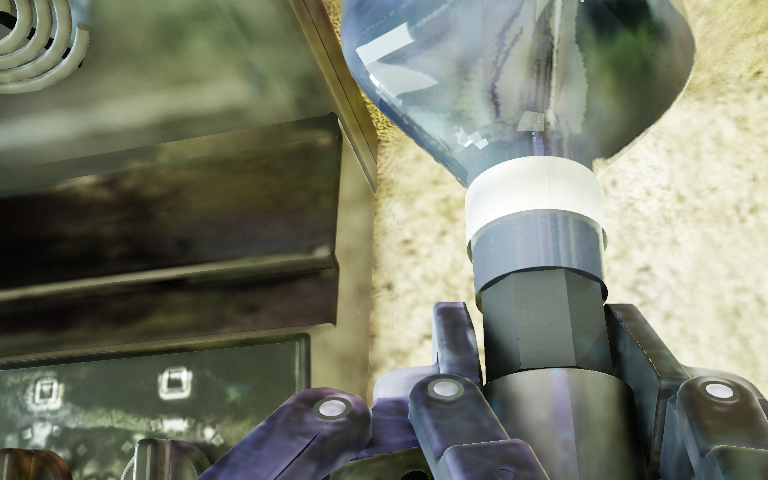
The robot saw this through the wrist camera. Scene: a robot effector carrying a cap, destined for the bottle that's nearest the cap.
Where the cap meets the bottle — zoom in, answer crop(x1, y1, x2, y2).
crop(420, 200, 700, 480)
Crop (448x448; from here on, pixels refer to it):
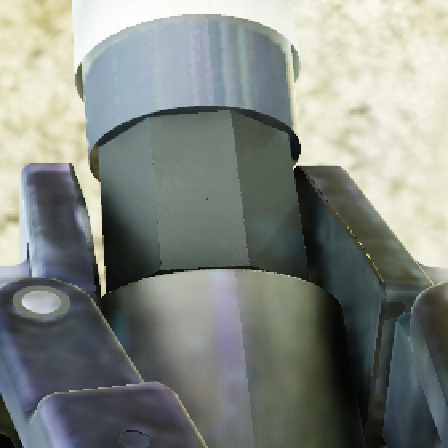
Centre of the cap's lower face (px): (208, 322)
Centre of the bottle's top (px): (207, 305)
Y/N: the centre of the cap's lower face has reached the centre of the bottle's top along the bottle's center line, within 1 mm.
No
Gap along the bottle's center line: 3.3 mm
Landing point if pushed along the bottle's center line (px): (205, 296)
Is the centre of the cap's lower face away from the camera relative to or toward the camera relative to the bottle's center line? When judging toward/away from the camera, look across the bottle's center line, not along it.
Toward
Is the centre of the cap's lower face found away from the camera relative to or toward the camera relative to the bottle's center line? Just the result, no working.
Toward
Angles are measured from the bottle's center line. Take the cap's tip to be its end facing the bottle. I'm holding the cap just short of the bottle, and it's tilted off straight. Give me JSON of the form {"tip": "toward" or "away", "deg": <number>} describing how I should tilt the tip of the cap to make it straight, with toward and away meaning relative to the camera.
{"tip": "toward", "deg": 2}
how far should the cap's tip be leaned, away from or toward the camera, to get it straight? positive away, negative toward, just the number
-2°
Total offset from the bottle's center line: 3.2 mm
